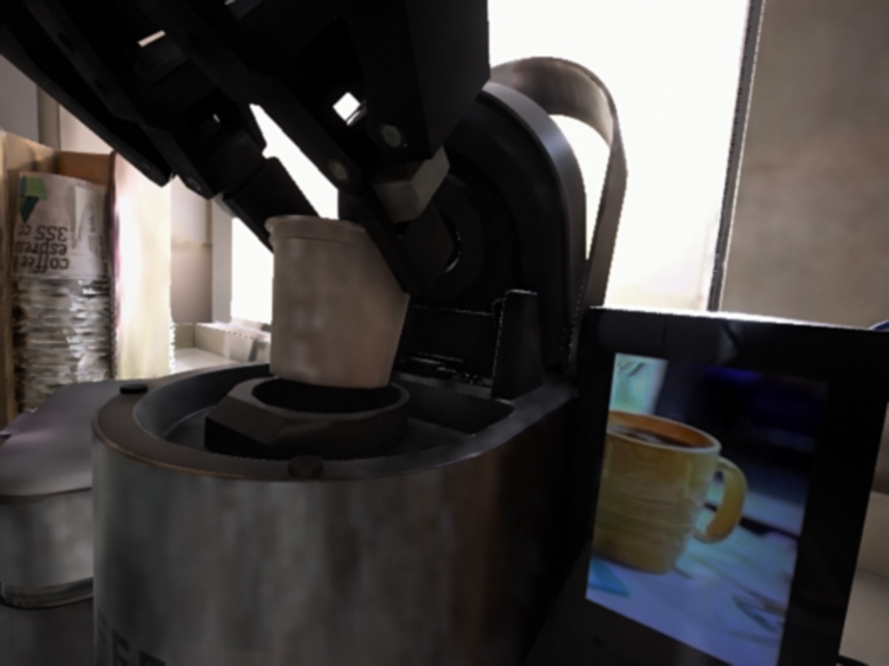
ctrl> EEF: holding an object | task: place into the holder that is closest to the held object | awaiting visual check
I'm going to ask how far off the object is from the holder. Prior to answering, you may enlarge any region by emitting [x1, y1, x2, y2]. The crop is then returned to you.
[190, 230, 450, 490]
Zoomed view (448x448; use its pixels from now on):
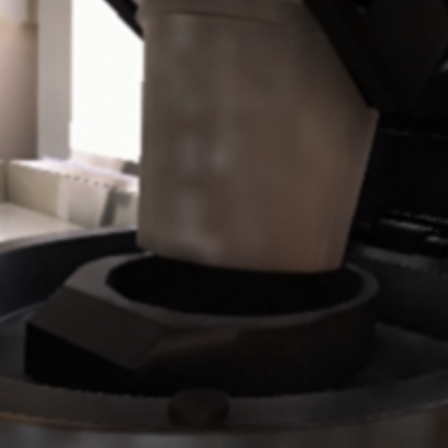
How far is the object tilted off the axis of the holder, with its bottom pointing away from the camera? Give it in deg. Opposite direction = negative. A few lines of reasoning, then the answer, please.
If it were straight, the object would be seen about 77° from end-on
It's seen about 83° from end-on
Its top leans 83 - 77 = 6° farther from the camera, so its bottom points closer to the camera
Final answer: -6
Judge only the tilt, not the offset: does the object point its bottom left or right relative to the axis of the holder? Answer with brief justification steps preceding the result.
Bottom at (242, 256)
30 mm back along its center line: (265, 96)
If it were straight, that would be at (249, 94)
The difference has a component of 16.5 px right
At about 5.63 px/mm, that's 16.5 / 5.63 = 2.9 mm
Its top leans asin(2.9 / 30) = 6° that way, so its bottom points left
Final answer: Left
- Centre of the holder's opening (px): (241, 279)
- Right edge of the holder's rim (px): (364, 279)
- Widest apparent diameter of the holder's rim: 259 px
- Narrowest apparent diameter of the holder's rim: 66 px
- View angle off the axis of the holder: 75 deg
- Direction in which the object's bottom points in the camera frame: [-0.14, 0.99, -0.02]
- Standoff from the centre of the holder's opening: 4.1 mm
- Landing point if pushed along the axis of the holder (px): (241, 278)
